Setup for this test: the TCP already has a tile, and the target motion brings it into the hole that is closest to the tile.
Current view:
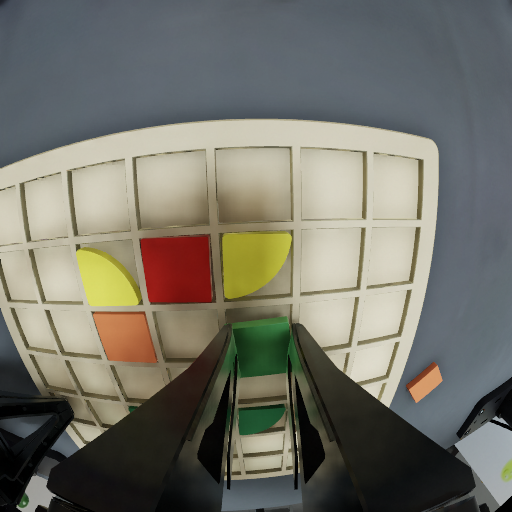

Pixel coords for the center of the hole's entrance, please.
x=259, y=334
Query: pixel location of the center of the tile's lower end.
x=259, y=345
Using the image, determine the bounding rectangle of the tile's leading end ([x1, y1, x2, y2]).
[223, 315, 293, 371]
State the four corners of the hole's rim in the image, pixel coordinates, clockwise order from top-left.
x=224, y=309, x=292, y=304, x=290, y=356, x=230, y=361
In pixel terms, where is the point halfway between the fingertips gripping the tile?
x=261, y=337
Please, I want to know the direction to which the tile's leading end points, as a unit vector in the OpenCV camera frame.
[0.02, -0.26, 0.96]
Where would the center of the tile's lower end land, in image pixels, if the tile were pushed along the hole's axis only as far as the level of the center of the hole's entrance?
x=259, y=341
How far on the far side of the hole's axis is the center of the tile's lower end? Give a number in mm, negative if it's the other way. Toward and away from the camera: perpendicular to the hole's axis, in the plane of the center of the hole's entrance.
3.2
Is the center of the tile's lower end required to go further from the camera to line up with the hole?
No
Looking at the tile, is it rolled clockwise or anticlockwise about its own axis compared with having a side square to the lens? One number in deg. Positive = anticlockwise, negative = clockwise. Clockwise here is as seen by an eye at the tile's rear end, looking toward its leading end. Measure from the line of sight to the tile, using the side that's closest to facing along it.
9
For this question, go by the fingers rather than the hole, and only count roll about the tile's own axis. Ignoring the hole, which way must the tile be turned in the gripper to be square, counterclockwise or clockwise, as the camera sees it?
It must be turned clockwise in the gripper.
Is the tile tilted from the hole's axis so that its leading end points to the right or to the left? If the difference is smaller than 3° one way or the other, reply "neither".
Right
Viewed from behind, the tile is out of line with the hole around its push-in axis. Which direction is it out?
Counterclockwise
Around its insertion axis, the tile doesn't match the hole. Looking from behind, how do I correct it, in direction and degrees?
Clockwise by 7°
